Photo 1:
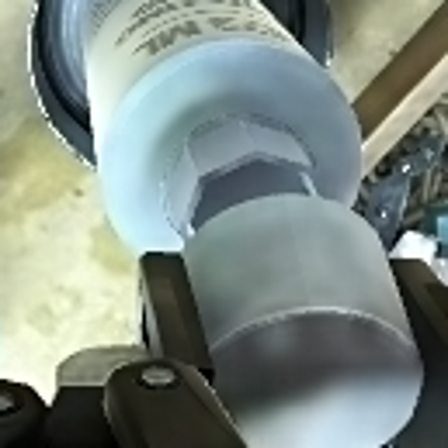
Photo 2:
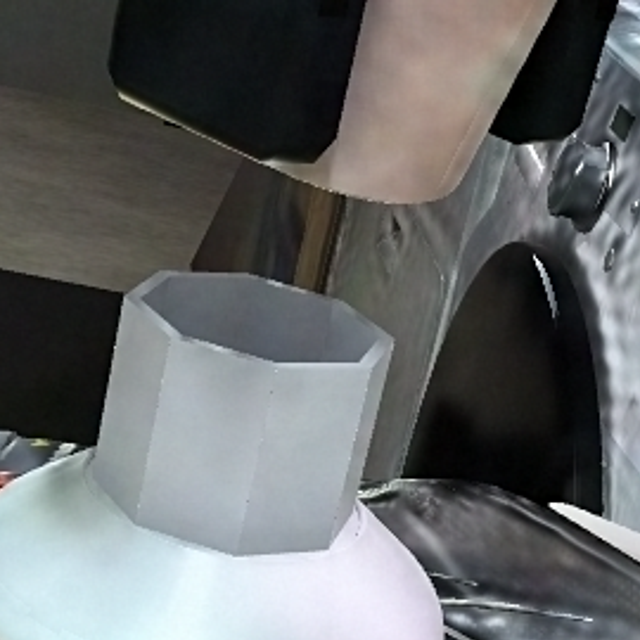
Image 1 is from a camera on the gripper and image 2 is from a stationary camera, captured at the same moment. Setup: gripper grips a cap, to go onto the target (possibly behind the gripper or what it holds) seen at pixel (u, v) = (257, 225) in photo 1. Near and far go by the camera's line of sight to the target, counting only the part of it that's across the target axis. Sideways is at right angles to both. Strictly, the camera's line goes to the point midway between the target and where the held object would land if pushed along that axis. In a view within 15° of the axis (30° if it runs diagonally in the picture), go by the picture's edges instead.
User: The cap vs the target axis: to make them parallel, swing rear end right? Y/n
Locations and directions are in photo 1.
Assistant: yes
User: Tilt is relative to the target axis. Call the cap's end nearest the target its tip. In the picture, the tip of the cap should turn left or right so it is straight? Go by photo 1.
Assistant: left
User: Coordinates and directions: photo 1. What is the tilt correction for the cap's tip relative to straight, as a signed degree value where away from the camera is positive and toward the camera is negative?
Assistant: +15°
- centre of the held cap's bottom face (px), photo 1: [277, 277]
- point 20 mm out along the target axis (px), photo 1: [279, 272]
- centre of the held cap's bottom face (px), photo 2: [305, 102]
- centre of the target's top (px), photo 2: [261, 317]
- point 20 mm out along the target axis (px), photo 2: [303, 117]
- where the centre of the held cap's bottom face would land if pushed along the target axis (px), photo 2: [259, 318]
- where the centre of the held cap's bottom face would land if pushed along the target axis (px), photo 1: [254, 227]
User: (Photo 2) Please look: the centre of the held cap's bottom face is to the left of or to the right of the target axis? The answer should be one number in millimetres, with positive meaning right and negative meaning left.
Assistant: 0
